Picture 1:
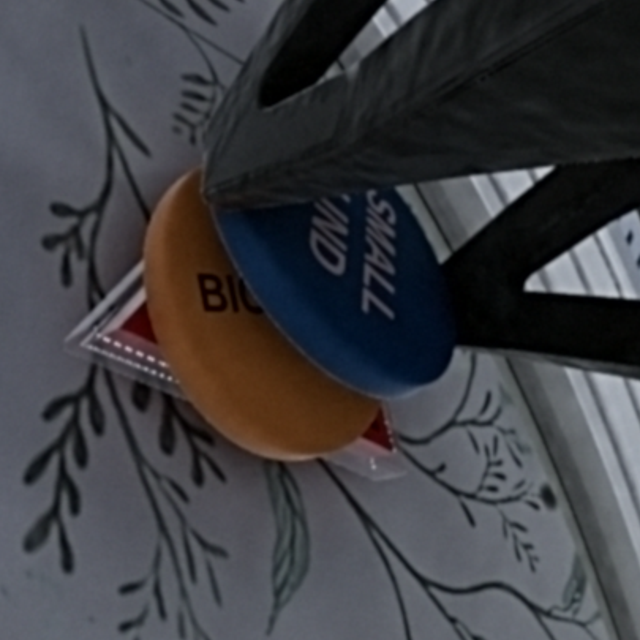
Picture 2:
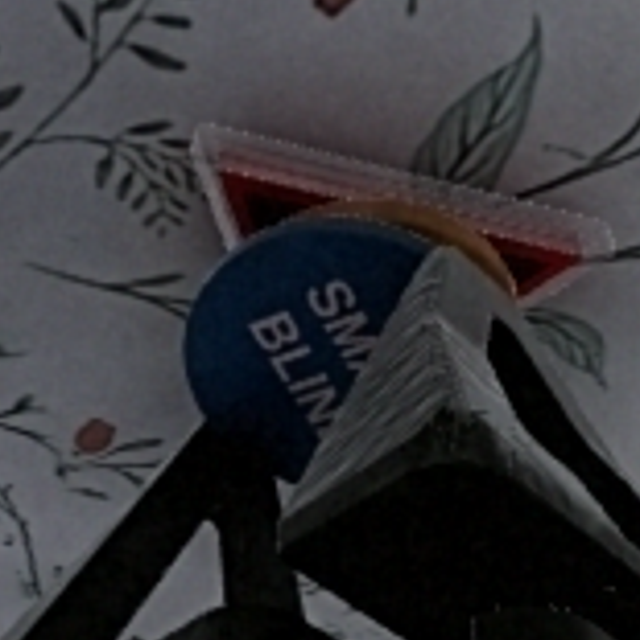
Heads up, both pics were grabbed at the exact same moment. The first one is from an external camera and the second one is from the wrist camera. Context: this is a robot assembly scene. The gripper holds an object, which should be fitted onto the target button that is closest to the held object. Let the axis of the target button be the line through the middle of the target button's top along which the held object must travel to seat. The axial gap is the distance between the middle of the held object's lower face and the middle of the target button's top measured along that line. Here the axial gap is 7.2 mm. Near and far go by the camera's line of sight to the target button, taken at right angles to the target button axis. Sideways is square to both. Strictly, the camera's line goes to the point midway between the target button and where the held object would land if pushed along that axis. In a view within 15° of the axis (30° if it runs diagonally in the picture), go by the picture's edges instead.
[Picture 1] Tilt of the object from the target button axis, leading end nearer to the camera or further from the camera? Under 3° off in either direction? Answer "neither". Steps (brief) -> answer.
If it were straight, the object would be seen about 54° from end-on
It's seen about 62° from end-on
Its back end leans 62 - 54 = 8° further from the camera, so its leading end points nearer to the camera
Final answer: nearer

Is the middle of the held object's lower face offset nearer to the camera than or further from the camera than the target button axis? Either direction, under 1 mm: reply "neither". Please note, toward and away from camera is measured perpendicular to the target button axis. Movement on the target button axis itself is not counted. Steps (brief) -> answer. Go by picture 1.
Picture 1: leading end at x=328, y=251, target button at x=293, y=297
Picture 2: leading end at x=344, y=354, target button at x=368, y=341
Let g be the gap along the axis, d the offset away from picture 1's camera, and s the offset downward in picture 1
s ≈ -4.1 mm
In picture 1 it looks 7.7 mm out along the axis: 0.77 g + 0.64 d + 0.01 s = 7.7
In picture 2 it looks 1.9 mm out along the axis: 0.68 g - 0.73 d + 0.1 s = 1.9
Solving: g = 7.1 mm, d = 3.5 mm
Final answer: further
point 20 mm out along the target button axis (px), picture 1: x=393, y=254
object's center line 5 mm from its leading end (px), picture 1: x=352, y=234
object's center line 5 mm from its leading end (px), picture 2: x=340, y=372
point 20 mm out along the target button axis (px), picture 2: x=370, y=431
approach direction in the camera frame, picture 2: [0.03, -0.69, 0.73]
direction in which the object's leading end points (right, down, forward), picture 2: [0.18, -0.56, 0.81]
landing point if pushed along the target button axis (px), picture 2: x=344, y=323
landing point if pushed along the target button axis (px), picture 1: x=295, y=267

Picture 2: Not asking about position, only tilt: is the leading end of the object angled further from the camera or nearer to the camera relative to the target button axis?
further

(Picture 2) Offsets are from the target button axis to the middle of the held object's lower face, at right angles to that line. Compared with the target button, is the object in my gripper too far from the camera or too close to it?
It's too close to the camera.

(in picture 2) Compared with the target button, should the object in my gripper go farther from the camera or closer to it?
It should go farther from the camera.
